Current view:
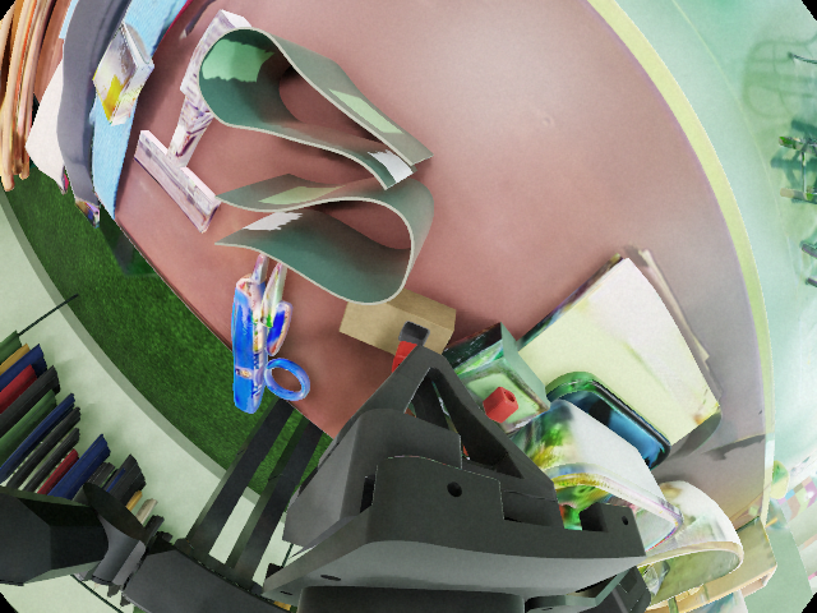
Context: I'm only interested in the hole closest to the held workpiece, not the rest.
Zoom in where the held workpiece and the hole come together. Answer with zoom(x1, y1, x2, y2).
zoom(360, 290, 490, 420)
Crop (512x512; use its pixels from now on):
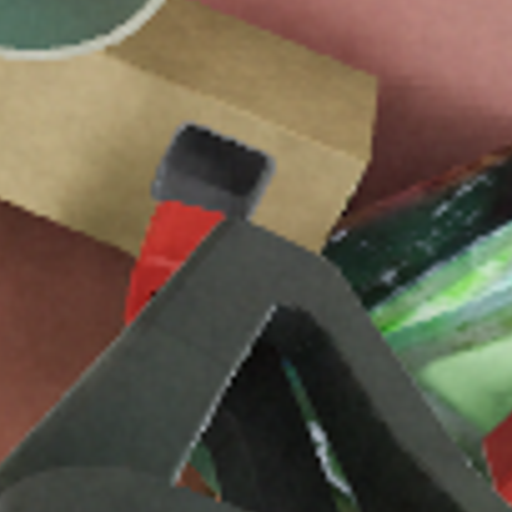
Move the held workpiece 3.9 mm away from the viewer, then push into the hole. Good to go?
Not yet. That move goes the wrong way. Roll the held workpiece 9.8 degrees clockwise, as seen from its tail end. Shift the held workpiece 3.9 mm toward the viewer. Then push it straight in.
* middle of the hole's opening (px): (212, 178)
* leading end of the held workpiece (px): (196, 244)
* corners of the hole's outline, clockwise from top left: (183, 121), (276, 160), (239, 233), (150, 196)
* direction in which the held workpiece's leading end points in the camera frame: [0.17, -0.45, 0.88]
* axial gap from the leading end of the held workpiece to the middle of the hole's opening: 8.0 mm
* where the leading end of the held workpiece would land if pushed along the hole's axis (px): (207, 205)
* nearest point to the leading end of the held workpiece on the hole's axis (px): (200, 216)
